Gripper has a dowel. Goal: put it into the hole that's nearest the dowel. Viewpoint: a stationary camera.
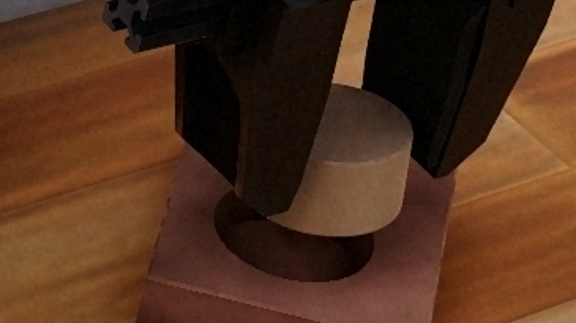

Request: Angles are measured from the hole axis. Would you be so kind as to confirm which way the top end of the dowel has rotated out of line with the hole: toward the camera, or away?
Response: Away
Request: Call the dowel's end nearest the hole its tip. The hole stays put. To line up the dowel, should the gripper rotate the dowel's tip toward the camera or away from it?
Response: Rotate the tip 5° away from the camera.
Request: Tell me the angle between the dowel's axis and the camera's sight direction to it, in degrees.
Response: 59
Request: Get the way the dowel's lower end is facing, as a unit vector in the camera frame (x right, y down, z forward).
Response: [-0.14, 0.86, 0.49]
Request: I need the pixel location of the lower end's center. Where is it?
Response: x=321, y=195
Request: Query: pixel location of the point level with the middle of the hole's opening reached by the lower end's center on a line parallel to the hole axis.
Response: x=311, y=234
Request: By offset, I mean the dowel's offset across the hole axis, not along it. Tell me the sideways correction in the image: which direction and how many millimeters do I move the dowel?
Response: Left, 3.0 mm
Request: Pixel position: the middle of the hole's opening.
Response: x=294, y=230
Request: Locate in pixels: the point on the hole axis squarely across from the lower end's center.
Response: x=304, y=191
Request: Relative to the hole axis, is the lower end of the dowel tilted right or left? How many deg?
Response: 5 degrees right
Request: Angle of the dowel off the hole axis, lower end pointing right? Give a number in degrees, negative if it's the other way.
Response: 5
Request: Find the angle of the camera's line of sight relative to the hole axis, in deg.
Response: 54
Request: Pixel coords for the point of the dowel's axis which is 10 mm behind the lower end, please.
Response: x=329, y=144
